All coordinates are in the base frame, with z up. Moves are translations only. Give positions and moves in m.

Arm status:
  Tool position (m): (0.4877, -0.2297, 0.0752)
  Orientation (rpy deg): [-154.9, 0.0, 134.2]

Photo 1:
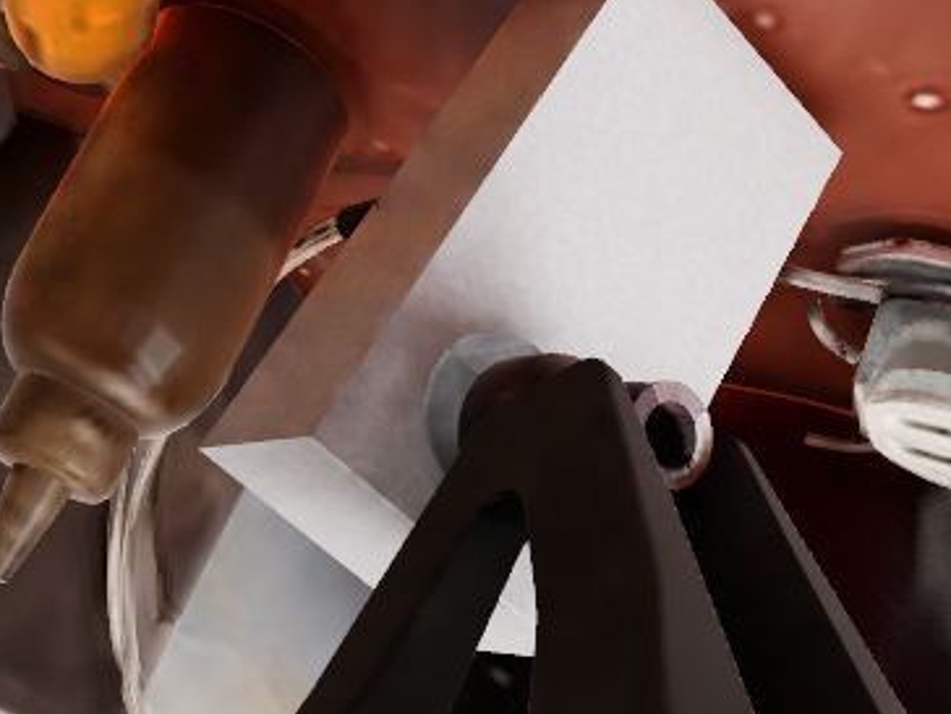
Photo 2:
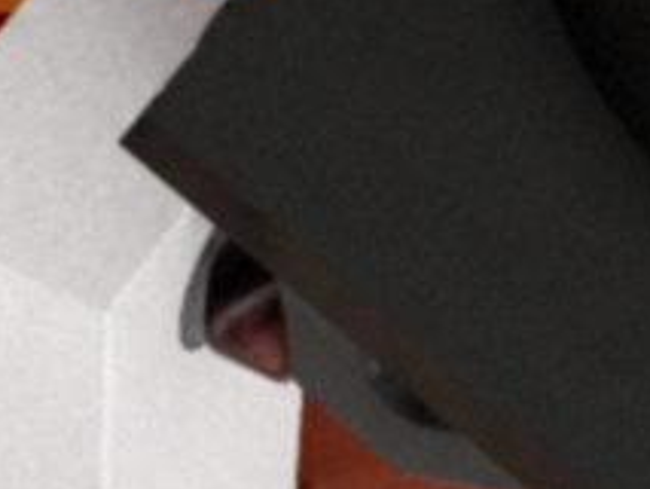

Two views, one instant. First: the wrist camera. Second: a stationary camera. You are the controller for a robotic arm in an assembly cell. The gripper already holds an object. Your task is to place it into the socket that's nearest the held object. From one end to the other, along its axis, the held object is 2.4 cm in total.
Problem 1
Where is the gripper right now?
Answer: (0.4877, -0.2297, 0.0752)
